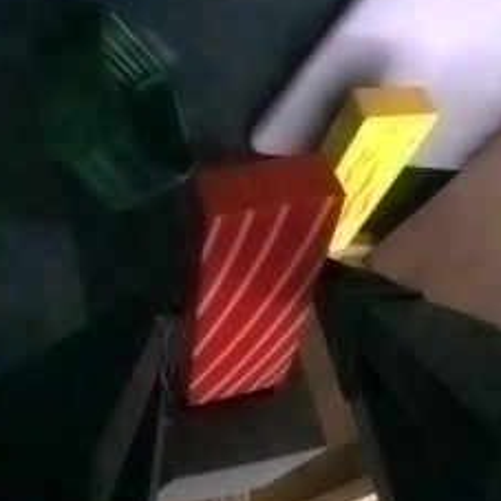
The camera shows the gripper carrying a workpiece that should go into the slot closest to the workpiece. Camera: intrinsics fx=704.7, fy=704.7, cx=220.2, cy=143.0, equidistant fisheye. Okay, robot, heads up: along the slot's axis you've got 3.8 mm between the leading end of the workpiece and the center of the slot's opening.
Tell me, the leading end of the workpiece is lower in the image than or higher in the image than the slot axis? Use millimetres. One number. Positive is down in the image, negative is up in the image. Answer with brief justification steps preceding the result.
Leading end at (230, 377), slot at (223, 382)
Gap along the axis ≈ 3.8 mm
Pushed straight in, it lands at (225, 382)
Its miss has a component of 0.4 px up in the image
Scale that way ≈ 3.6 px/mm
Offset = 0.4 / 3.6 = 0.1 mm
Answer: -0.1

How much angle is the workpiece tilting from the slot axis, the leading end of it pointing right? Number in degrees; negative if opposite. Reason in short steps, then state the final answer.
Leading end at (230, 377)
50 mm back along its center line: (253, 267)
If it were straight, that would be at (314, 284)
The difference has a component of 58.8 px left
At about 4.86 px/mm, that's 58.8 / 4.86 = 12.1 mm
Its tail end leans asin(12.1 / 50) = 14° that way, so its leading end points right
Answer: 14

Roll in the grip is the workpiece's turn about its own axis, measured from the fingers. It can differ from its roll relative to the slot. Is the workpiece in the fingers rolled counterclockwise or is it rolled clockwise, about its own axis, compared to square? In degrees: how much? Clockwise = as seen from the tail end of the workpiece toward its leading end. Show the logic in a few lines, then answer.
Across its leading end, its midline runs from (182, 388) to (277, 365)
Square in the fingers, that would run from (180, 376) to (279, 376)
So it's rolled about 14° counterclockwise
Answer: counterclockwise, 14°

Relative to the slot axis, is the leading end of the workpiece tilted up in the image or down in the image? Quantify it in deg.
down, 3°
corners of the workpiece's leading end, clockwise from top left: (176, 369), (270, 347), (284, 384), (188, 407)
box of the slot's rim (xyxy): [171, 355, 274, 411]
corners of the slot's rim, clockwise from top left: (171, 368), (262, 355), (274, 395), (182, 411)
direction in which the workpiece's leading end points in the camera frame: [-0.07, 0.69, 0.72]
